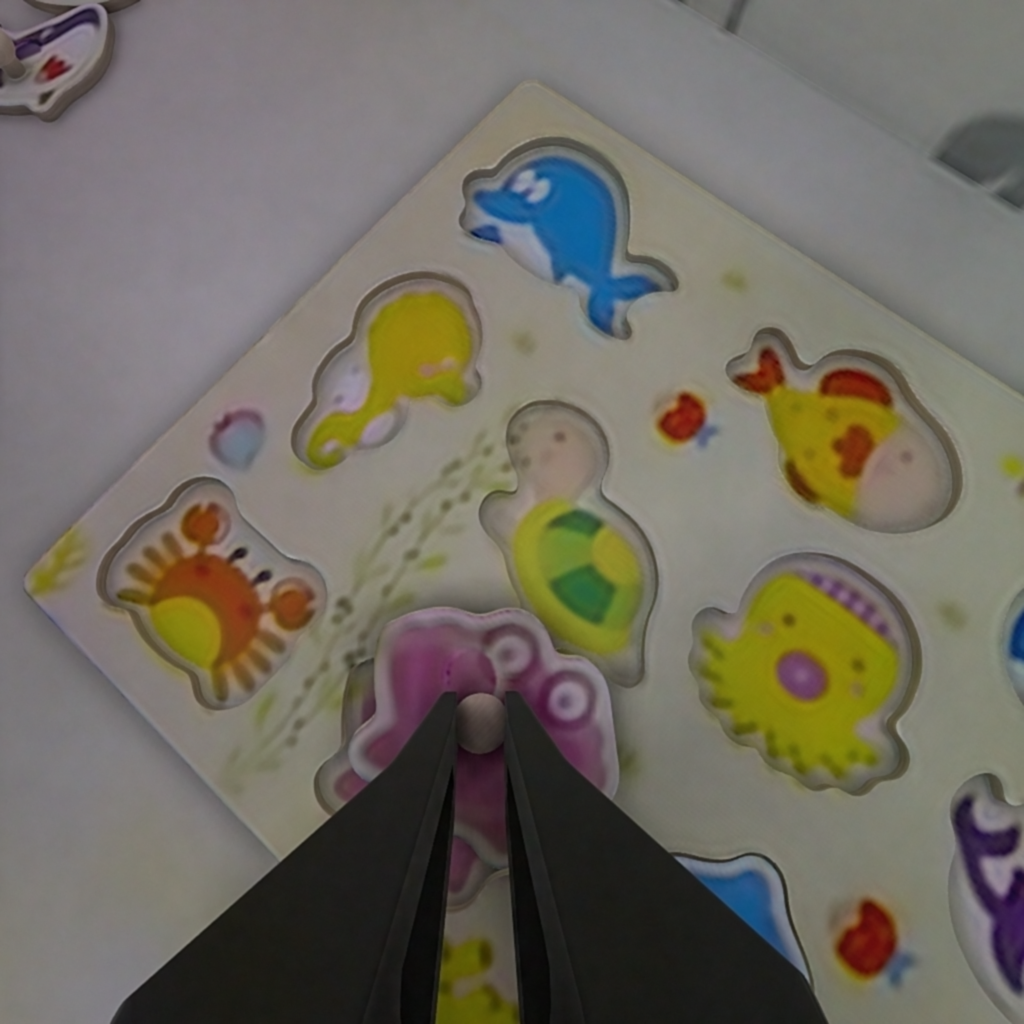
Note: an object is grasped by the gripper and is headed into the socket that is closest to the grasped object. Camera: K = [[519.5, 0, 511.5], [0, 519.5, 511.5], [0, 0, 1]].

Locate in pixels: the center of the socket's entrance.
(444, 764)

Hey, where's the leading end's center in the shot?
(488, 720)

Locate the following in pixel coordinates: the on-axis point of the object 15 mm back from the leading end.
(490, 745)

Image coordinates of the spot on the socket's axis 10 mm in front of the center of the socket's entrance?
(438, 775)

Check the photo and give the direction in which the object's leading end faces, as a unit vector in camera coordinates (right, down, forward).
[-0.08, 0.05, 1.00]

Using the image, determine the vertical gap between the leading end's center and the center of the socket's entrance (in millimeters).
9.9 mm

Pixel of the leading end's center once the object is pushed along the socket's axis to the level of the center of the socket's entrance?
(491, 714)

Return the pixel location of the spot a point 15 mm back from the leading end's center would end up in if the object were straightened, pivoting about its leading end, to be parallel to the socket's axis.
(484, 733)

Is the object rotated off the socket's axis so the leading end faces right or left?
left

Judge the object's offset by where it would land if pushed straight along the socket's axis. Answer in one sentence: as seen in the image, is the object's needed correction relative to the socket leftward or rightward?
Its needed correction is leftward.

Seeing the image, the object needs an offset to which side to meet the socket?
The left

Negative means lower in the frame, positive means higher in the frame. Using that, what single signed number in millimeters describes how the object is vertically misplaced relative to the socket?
+11.9 mm

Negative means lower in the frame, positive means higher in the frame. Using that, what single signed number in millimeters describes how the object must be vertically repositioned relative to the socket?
-11.9 mm

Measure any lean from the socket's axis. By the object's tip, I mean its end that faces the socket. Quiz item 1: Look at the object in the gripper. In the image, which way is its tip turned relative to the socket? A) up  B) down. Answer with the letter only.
A

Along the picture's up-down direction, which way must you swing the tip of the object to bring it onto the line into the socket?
Downward
